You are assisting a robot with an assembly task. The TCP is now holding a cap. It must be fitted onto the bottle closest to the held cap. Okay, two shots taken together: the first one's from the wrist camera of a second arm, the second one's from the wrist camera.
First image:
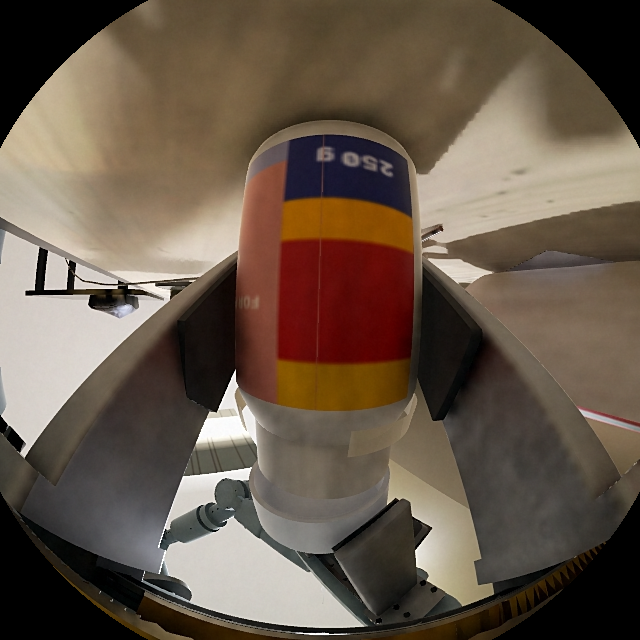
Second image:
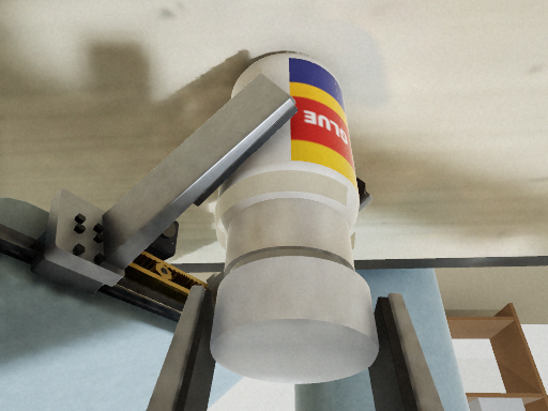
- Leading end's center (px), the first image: (318,471)
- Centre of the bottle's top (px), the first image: (323,457)
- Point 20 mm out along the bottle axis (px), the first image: (321,496)
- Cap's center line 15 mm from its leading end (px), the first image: (321,497)
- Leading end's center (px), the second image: (293,299)
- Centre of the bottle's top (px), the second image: (288,279)
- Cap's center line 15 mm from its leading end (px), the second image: (293,342)
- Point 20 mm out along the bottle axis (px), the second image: (289,336)
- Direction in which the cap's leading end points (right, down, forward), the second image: [0.03, -0.73, 0.68]
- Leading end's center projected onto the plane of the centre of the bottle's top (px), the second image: (293,281)
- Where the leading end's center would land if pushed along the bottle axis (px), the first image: (319,456)
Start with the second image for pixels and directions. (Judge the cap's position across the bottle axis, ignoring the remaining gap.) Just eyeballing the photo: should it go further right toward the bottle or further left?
It should go further left.
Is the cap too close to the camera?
No.
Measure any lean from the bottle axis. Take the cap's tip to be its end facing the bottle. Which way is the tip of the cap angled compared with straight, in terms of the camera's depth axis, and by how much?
Away from the camera, 6°
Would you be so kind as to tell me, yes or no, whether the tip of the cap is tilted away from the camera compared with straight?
Yes
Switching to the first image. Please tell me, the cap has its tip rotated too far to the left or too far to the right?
Too far to the left.
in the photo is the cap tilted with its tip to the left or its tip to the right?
left
